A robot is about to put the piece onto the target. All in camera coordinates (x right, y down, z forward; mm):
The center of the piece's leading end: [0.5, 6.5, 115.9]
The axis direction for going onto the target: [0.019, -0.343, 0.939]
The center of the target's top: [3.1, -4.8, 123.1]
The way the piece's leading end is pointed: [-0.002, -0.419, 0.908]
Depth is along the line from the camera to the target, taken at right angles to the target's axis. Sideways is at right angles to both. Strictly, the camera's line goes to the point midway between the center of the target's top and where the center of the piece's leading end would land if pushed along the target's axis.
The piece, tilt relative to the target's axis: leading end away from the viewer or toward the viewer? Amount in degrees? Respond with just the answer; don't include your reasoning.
Toward, 5 degrees
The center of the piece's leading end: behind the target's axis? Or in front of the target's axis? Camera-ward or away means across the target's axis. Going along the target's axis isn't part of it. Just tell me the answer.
Behind
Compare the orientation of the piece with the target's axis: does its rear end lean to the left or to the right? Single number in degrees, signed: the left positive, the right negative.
-1
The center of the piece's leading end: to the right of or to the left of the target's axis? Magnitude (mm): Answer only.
Left, 2.4 mm
